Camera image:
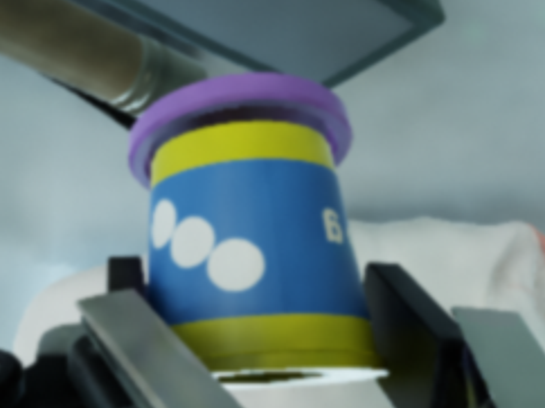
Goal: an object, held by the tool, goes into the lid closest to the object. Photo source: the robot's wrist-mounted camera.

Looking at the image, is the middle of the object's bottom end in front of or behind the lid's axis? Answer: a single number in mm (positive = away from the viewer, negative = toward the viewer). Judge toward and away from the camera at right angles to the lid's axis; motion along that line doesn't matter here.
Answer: -10.8

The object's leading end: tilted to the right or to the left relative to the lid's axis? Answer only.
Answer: Right

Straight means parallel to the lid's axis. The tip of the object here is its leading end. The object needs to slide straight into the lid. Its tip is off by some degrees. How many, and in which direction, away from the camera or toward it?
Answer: 10 degrees, toward the camera.

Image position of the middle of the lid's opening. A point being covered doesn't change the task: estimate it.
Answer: (239, 158)

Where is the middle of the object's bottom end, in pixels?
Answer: (238, 153)

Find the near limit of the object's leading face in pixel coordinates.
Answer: (234, 120)

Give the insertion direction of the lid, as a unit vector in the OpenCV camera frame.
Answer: [-0.03, -0.86, 0.52]

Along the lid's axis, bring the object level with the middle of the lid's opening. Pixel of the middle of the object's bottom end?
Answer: (236, 134)

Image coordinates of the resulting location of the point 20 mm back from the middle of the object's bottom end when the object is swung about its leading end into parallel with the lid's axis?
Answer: (250, 238)
